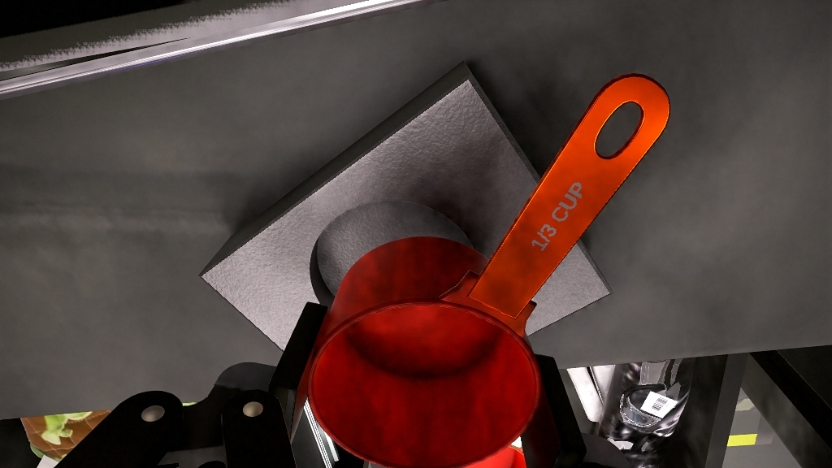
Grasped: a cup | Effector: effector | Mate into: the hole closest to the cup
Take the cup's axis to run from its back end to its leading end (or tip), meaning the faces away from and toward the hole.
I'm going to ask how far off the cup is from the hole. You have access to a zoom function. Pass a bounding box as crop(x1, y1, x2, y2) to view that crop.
crop(180, 20, 600, 440)
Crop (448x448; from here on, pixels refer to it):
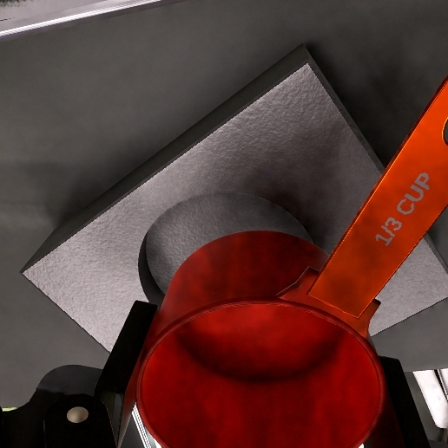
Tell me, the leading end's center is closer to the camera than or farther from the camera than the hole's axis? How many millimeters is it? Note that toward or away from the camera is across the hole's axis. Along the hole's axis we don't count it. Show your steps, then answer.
Leading end at [259, 308], hole at [228, 274]
Gap along the axis ≈ 15.6 mm
Pushed straight in, it lands at [260, 282]
Its miss has a component of 5.1 px farther from the camera
Scale that way ≈ 2.35 px/mm
Offset = 5.1 / 2.35 = 2.2 mm
=> Farther, 2.2 mm
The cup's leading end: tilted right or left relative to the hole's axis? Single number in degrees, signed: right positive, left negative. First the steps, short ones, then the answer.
Leading end at [259, 308]
30 mm back along its center line: [259, 375]
If it were straight, that would be at [257, 375]
The difference has a component of 2.0 px right
At about 3.65 px/mm, that's 2.0 / 3.65 = 0.5 mm
Its back end leans asin(0.5 / 30) = 1° that way, so its leading end points left
=> -1
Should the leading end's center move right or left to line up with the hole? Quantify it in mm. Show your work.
Leading end at [259, 308], hole at [228, 274]
Gap along the axis ≈ 15.6 mm
Pushed straight in, it lands at [260, 282]
Its miss has a component of 32.2 px right
Scale that way ≈ 2.81 px/mm
Offset = 32.2 / 2.81 = 11.5 mm
=> Left, 11.5 mm
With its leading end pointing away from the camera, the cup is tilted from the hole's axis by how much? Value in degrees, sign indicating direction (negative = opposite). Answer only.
0
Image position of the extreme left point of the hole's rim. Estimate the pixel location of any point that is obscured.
[138, 267]
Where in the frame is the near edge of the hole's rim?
[233, 191]
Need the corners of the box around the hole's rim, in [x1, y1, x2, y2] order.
[138, 192, 319, 344]
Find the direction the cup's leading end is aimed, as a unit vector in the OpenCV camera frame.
[0.01, -0.46, 0.89]
